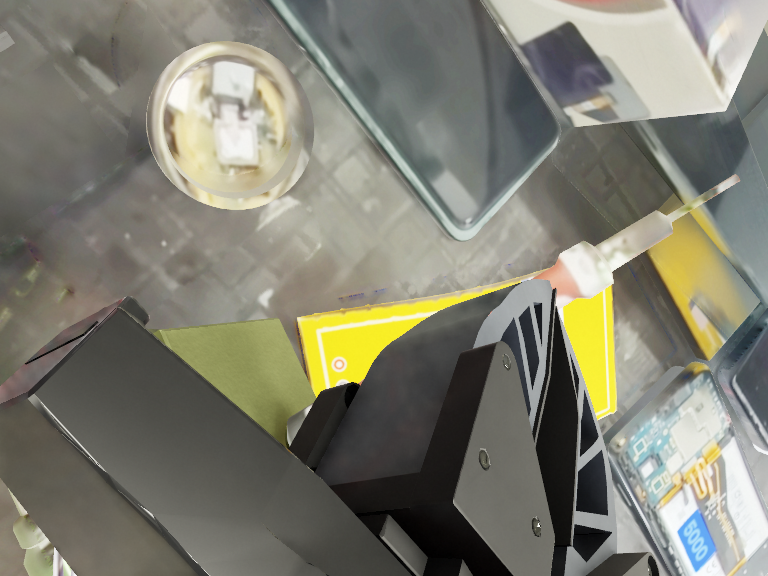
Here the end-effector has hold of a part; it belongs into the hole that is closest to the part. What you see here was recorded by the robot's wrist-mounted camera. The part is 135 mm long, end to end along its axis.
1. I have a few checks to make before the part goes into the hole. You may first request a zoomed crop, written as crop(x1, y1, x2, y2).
crop(210, 370, 340, 500)
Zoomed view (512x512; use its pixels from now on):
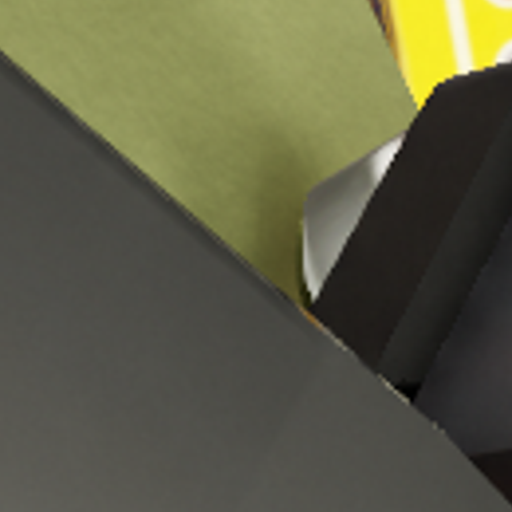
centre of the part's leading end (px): [336, 296]
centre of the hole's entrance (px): [366, 301]
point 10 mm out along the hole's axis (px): [472, 247]
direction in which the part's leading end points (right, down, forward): [-0.84, 0.53, 0.14]
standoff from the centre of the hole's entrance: 2.1 mm
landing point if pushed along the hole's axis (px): [314, 308]
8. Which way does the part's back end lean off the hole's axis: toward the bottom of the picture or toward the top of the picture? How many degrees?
3.4° up
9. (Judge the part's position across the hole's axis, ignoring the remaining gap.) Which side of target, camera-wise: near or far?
Near.
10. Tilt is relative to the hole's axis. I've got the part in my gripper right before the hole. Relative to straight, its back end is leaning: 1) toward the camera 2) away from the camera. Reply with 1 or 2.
2
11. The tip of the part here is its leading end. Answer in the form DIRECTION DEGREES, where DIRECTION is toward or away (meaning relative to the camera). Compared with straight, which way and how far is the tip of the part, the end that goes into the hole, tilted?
toward 10.9
